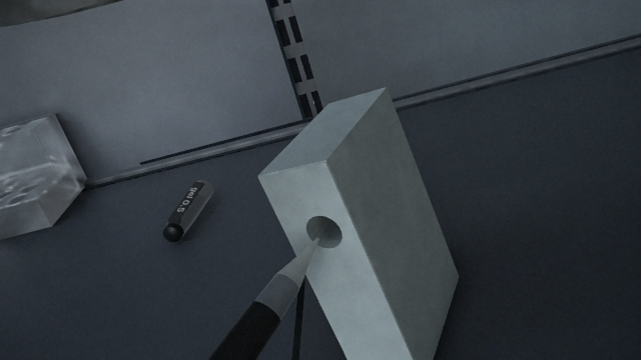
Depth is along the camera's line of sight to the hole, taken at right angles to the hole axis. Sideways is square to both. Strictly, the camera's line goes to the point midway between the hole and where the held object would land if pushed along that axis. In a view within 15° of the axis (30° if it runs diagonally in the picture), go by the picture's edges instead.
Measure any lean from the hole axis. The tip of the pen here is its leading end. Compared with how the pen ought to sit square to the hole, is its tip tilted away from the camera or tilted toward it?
Toward it
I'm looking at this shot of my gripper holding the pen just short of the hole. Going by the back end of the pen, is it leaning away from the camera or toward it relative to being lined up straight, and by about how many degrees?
Away from the camera, 17°
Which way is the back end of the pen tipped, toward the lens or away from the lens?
Away from the lens
